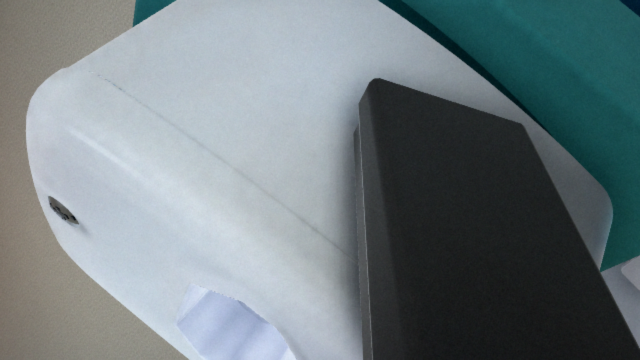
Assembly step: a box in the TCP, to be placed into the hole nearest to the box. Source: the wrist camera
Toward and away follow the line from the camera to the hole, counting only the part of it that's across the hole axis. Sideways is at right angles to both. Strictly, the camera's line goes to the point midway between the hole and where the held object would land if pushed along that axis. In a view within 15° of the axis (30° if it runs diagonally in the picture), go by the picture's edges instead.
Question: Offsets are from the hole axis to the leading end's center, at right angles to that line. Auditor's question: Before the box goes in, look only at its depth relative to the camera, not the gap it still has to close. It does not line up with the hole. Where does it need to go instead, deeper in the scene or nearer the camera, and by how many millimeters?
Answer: Deeper in the scene, 13 mm

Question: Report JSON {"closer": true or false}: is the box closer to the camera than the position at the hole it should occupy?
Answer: {"closer": true}

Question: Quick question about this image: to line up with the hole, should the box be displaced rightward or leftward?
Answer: It should be displaced leftward.

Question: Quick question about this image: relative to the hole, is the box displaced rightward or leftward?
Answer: It's displaced rightward.

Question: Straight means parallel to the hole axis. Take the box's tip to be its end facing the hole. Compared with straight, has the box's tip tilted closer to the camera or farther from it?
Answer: Closer to the camera.

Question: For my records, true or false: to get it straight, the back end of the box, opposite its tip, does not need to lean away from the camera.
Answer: True
